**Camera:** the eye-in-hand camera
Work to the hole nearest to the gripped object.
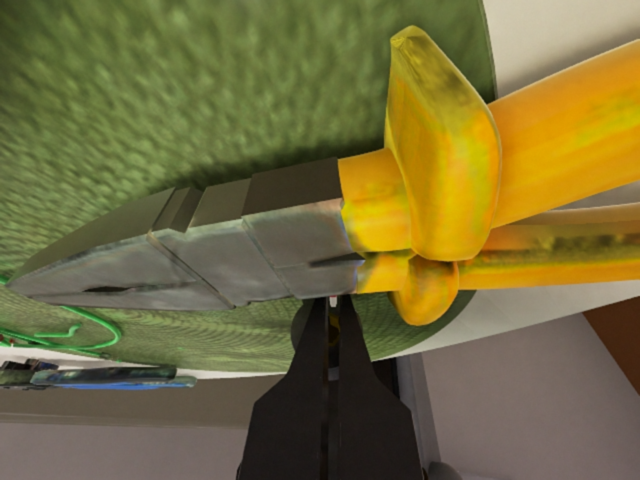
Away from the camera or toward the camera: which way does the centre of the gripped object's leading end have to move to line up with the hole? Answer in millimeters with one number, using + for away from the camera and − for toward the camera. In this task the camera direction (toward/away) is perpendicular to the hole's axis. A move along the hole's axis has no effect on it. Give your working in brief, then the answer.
Leading end at (333, 304), hole at (326, 328)
Gap along the axis ≈ 2.4 mm
Pushed straight in, it lands at (333, 307)
Its miss has a component of 19.2 px away from the camera
Scale that way ≈ 2.88 px/mm
Offset = 19.2 / 2.88 = 6.7 mm
Answer: -6.7

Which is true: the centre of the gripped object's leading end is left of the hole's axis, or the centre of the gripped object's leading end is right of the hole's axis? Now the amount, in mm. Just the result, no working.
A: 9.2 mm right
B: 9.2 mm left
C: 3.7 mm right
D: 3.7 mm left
C
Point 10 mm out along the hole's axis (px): (323, 317)
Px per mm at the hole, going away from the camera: 3.0
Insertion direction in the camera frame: [0.09, 0.63, 0.77]
